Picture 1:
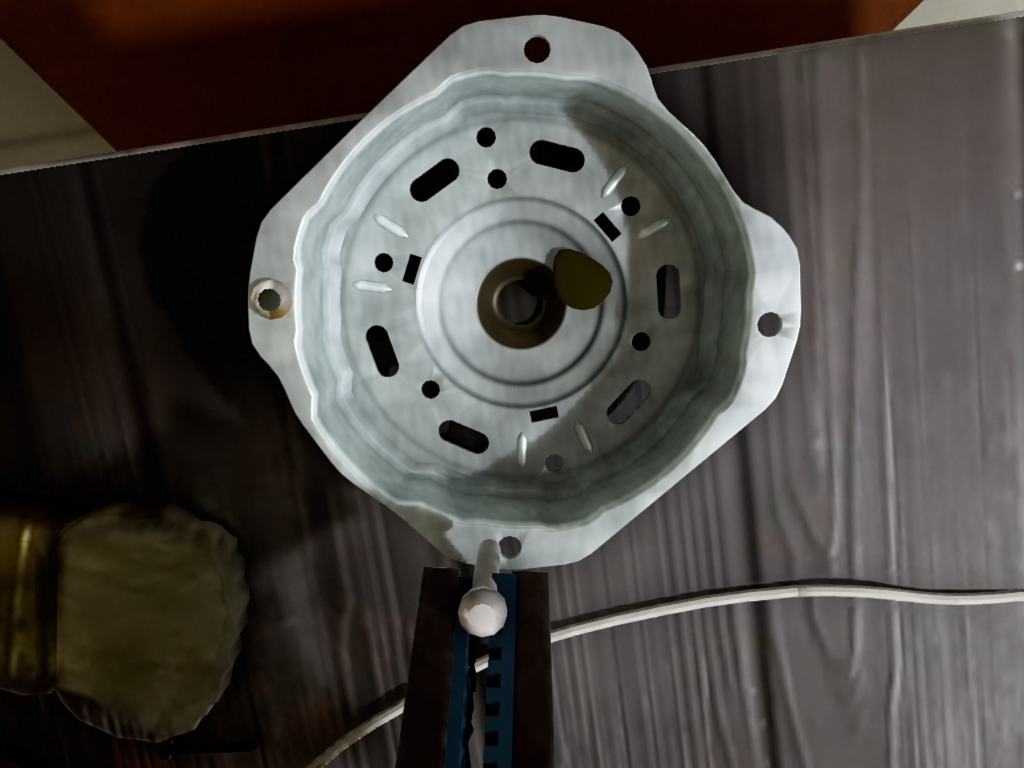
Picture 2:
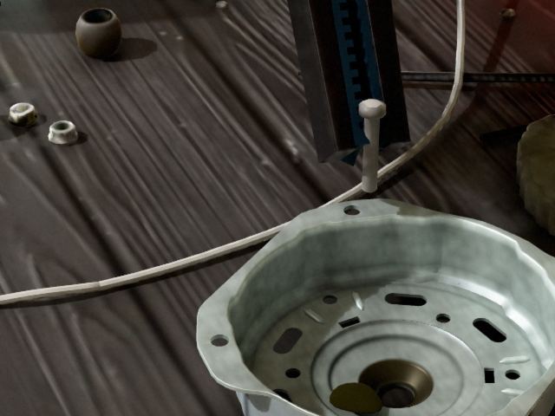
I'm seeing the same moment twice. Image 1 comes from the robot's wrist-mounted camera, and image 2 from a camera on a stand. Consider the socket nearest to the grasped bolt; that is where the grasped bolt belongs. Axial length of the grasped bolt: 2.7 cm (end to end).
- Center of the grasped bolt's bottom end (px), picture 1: (489, 548)
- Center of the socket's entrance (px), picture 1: (509, 547)
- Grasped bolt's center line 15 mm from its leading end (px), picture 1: (485, 582)
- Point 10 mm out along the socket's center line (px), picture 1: (509, 568)
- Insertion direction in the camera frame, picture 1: [0.00, -0.16, 0.99]
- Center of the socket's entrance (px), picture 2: (352, 210)
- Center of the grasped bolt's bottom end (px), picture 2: (369, 189)
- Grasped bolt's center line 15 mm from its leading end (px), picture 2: (371, 143)
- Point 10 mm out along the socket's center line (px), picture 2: (352, 180)
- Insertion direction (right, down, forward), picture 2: [0.01, 0.81, 0.58]
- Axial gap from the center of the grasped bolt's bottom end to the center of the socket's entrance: 0.0082 m
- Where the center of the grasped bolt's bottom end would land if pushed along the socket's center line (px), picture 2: (368, 214)
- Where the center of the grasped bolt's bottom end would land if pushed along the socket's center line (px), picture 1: (490, 532)
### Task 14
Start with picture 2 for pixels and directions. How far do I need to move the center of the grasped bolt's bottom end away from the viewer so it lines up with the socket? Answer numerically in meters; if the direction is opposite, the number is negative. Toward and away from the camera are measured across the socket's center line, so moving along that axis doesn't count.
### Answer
0.0017
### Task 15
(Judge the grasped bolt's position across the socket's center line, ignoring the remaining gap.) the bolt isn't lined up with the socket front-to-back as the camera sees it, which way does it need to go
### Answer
back, away from the camera
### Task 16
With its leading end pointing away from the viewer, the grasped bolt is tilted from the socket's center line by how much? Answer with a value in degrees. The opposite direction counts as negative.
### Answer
0
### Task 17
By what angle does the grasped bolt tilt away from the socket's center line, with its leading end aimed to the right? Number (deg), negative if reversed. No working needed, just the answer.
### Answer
-1
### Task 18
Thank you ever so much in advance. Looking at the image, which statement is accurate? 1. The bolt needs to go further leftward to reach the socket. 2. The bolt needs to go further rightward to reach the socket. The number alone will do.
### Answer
1
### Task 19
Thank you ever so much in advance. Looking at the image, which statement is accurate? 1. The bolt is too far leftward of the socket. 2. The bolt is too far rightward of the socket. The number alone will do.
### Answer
2
